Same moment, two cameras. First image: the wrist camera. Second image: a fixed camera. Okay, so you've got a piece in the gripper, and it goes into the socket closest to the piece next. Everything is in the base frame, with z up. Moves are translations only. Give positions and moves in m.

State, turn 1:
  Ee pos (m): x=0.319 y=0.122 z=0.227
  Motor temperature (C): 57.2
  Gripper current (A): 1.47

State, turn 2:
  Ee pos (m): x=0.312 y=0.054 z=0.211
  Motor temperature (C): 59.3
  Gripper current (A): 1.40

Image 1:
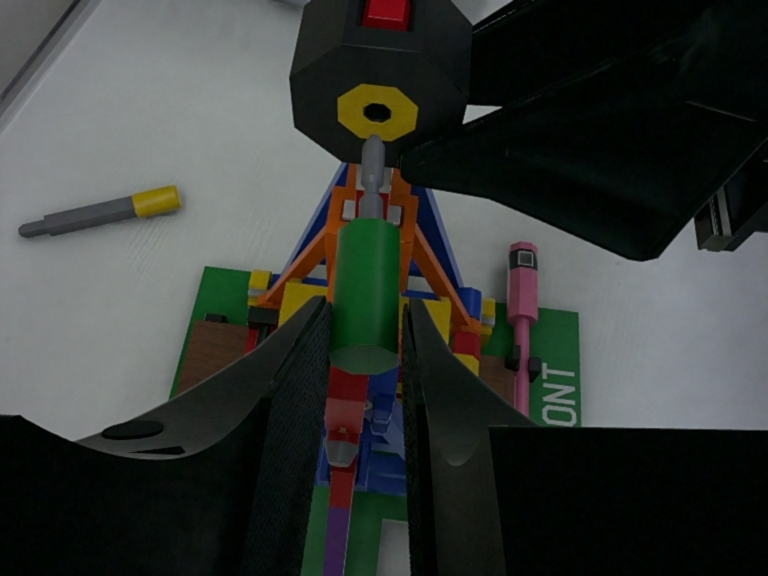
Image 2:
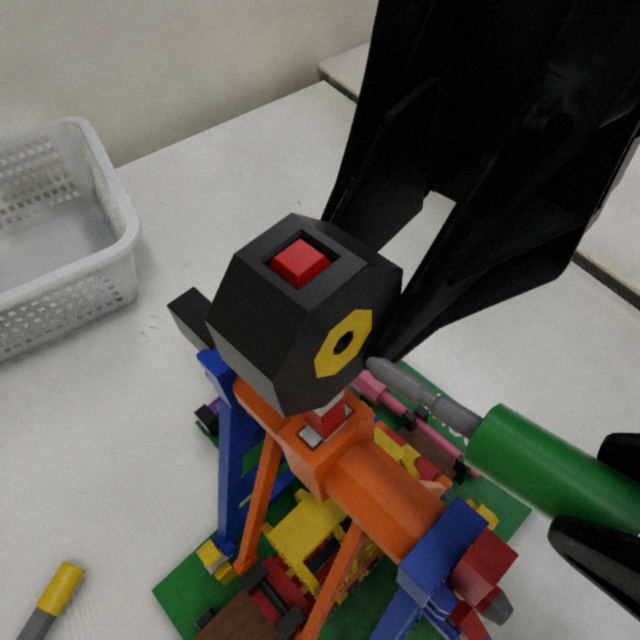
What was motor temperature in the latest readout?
59.3 C
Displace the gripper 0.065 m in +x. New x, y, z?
x=0.377 y=0.054 z=0.211
